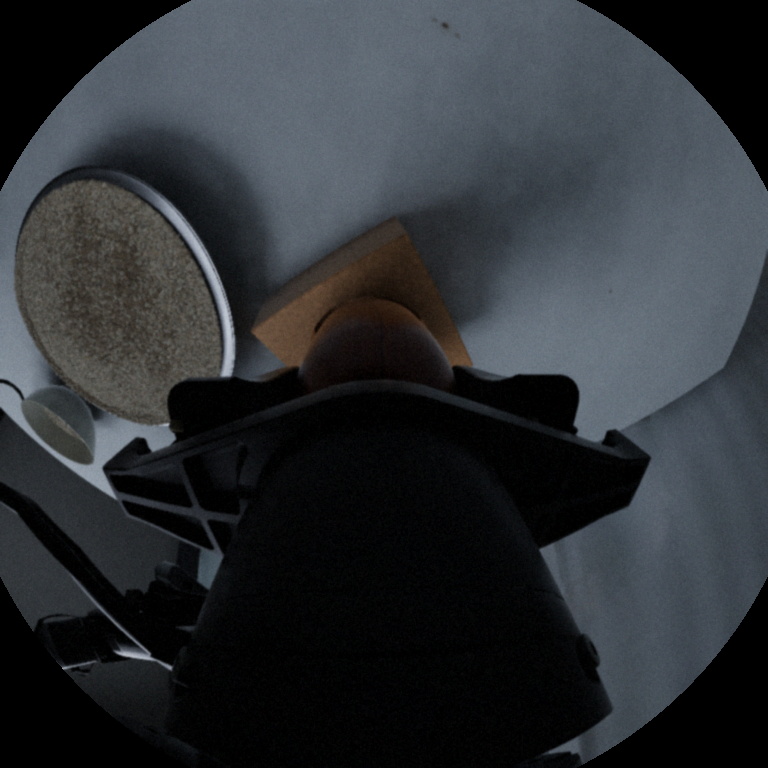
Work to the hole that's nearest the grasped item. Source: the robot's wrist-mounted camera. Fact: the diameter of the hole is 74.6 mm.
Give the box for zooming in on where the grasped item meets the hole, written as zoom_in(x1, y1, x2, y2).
zoom_in(230, 190, 480, 440)
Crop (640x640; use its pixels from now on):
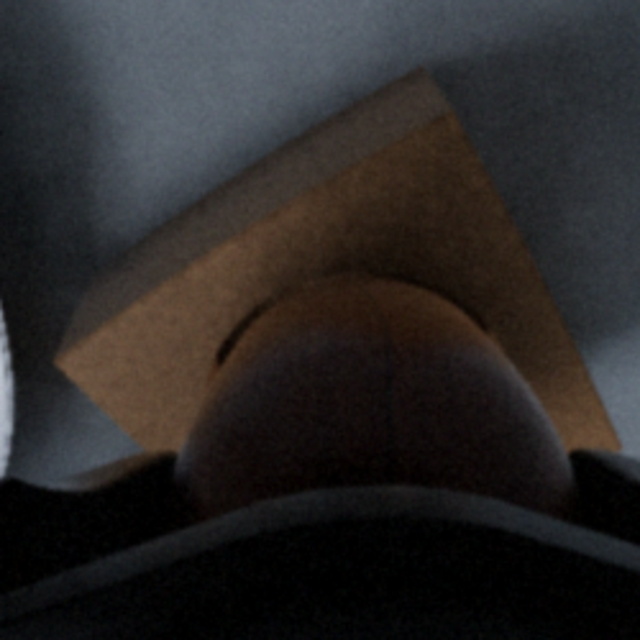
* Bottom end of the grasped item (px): x=361, y=403
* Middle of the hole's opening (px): x=359, y=408
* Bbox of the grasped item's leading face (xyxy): [222, 274, 499, 509]
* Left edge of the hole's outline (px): x=208, y=426
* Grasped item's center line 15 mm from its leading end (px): x=364, y=442
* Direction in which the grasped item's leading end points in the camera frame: [-0.08, -0.64, 0.76]
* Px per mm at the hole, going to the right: 4.1
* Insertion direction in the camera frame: [-0.10, -0.70, 0.71]
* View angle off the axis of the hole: 38°
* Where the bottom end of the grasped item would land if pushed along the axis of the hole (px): x=359, y=382
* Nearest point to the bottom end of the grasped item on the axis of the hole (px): x=361, y=430

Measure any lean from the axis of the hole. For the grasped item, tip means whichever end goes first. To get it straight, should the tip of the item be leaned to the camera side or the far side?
Lean it 4° to the camera side.

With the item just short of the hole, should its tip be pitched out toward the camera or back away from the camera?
Out toward the camera

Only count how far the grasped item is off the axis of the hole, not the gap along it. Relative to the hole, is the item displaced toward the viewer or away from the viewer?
Toward the viewer

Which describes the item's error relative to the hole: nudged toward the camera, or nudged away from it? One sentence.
It's nudged toward the camera.
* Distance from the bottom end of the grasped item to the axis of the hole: 8.0 mm
